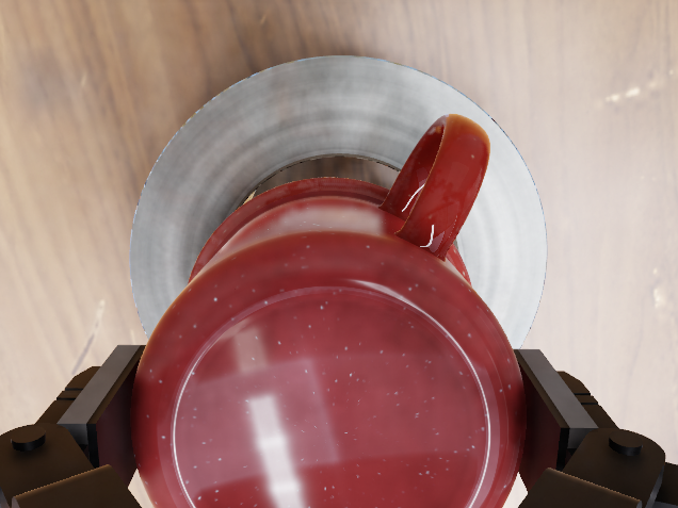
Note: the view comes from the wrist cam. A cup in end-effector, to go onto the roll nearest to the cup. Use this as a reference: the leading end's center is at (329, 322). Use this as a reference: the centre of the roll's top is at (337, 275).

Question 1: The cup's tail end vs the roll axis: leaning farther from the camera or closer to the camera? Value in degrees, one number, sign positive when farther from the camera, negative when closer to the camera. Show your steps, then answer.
If it were straight, the cup would be seen about 21° from end-on
It's seen about 17° from end-on
Its tail end leans 21 - 17 = 4° closer to the camera, so its leading end points farther from the camera
=> -4
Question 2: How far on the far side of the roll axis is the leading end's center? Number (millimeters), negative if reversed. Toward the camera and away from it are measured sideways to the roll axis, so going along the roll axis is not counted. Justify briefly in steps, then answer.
Leading end at (329, 322), roll at (337, 275)
Gap along the axis ≈ 16.1 mm
Pushed straight on, it lands at (330, 305)
Its miss has a component of 30.1 px farther from the camera
Scale that way ≈ 2.82 px/mm
Offset = 30.1 / 2.82 = 10.7 mm
=> 10.7
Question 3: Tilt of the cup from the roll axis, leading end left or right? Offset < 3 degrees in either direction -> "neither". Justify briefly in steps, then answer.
Leading end at (329, 322)
50 mm back along its center line: (329, 382)
If it were straight, that would be at (325, 397)
The difference has a component of 3.3 px right
At about 4.18 px/mm, that's 3.3 / 4.18 = 0.8 mm
Its tail end leans asin(0.8 / 50) = 1° that way, so its leading end points left
=> neither
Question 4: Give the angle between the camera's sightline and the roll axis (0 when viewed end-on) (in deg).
17 degrees
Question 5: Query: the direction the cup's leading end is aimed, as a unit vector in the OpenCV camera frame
[-0.01, -0.18, 0.98]
